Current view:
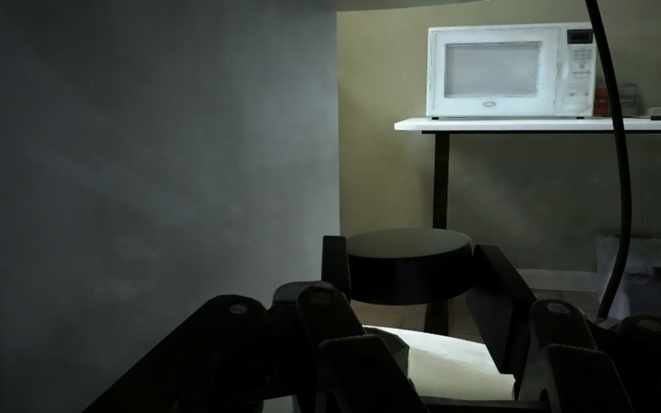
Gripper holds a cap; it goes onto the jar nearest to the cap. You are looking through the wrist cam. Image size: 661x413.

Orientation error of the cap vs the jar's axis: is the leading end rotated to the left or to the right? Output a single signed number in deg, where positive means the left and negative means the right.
-4
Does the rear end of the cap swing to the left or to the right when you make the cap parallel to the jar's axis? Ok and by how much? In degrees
4° right
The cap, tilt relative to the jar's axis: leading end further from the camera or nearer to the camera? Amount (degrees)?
1° nearer
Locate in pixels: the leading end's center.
[403, 283]
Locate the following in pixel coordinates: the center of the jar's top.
[352, 348]
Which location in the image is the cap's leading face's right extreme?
[472, 280]
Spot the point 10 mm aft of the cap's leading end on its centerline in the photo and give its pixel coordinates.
[401, 254]
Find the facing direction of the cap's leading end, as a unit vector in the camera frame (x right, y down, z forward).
[0.08, 0.98, 0.15]
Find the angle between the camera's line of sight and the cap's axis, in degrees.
73
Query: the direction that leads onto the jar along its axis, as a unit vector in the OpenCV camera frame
[0.01, 0.98, 0.18]
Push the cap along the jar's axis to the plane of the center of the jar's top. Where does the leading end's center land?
[402, 349]
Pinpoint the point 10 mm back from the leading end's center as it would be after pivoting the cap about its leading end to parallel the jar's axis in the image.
[404, 254]
